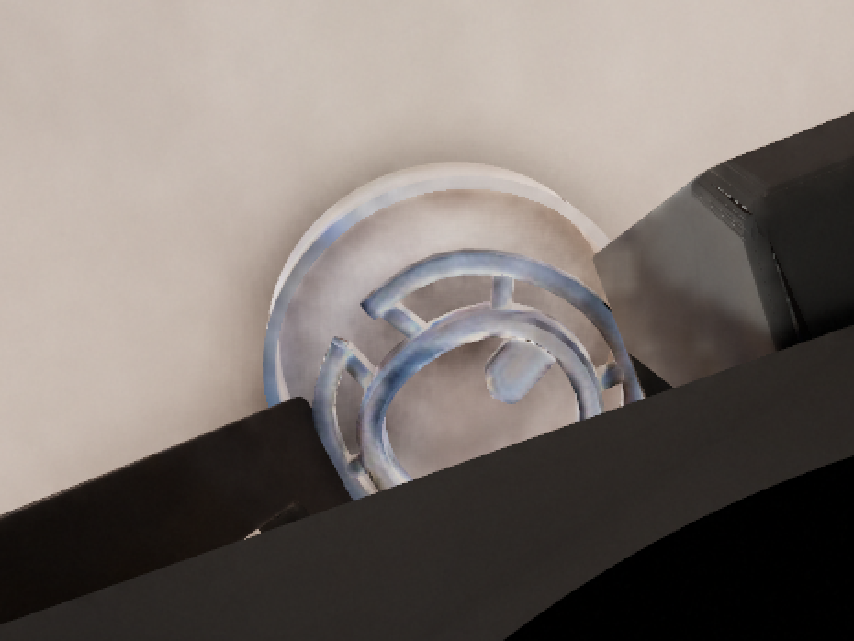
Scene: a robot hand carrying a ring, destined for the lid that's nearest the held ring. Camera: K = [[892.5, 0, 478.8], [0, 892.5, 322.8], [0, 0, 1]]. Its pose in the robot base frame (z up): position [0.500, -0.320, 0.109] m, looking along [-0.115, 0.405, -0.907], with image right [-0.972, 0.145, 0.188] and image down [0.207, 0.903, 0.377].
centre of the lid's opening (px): (460, 366)
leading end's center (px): (474, 410)
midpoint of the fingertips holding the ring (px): (467, 379)
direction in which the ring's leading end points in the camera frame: [-0.01, -0.39, 0.92]
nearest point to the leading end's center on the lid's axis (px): (471, 392)
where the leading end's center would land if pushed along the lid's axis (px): (463, 383)
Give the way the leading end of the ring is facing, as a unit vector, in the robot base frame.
[-0.18, 0.02, -0.98]
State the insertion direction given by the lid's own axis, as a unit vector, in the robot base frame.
[0.00, 0.00, -1.00]
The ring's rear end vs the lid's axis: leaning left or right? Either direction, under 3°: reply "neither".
left
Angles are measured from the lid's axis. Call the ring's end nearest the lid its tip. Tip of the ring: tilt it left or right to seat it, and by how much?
Left by 10°
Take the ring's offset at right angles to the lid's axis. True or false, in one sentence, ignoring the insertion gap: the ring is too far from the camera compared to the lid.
True, it is too far from the camera.
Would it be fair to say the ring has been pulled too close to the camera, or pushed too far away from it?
pushed
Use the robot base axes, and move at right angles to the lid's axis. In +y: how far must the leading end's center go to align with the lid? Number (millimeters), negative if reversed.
-2.5
